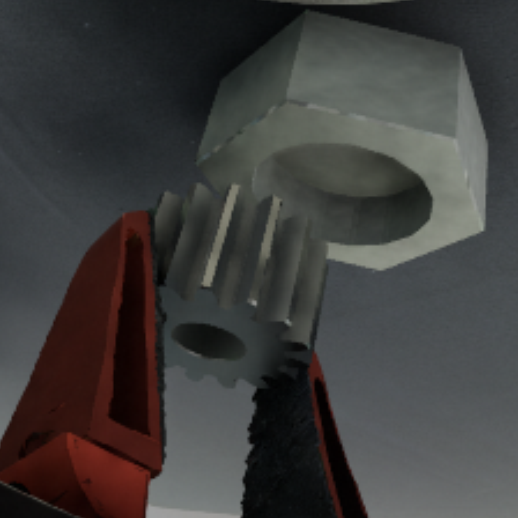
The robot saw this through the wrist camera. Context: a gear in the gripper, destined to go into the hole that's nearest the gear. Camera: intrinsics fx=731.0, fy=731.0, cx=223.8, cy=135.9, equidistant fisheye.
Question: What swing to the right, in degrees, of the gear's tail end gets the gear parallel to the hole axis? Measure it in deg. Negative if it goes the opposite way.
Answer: 0
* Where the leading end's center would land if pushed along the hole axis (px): (253, 178)
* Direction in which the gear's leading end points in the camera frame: [0.23, -0.70, 0.67]
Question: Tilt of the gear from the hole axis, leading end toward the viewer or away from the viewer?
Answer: Away
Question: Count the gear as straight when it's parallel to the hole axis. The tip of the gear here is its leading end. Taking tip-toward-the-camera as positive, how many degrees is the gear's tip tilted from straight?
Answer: -7 degrees
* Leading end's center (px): (235, 244)
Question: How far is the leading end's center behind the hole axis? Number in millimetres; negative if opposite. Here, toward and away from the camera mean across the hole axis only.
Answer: -0.9
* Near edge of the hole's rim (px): (358, 146)
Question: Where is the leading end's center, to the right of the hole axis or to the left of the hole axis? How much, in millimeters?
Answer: Left, 21.5 mm
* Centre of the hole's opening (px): (341, 199)
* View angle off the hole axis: 57°
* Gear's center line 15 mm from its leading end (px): (220, 300)
